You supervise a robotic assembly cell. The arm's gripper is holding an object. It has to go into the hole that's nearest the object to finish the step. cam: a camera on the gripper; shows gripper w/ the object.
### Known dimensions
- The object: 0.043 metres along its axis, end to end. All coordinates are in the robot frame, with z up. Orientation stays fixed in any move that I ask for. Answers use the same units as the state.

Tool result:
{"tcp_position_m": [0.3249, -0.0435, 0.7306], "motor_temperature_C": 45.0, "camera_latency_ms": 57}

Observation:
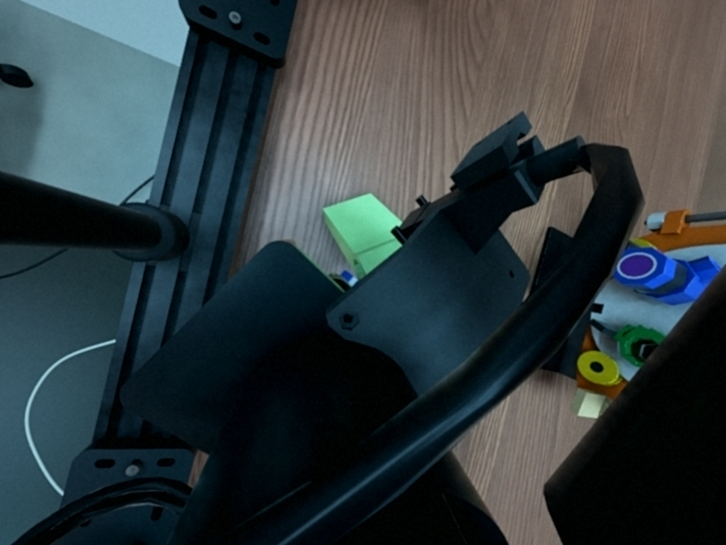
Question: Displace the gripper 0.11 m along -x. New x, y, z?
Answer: [0.2149, -0.0435, 0.7306]
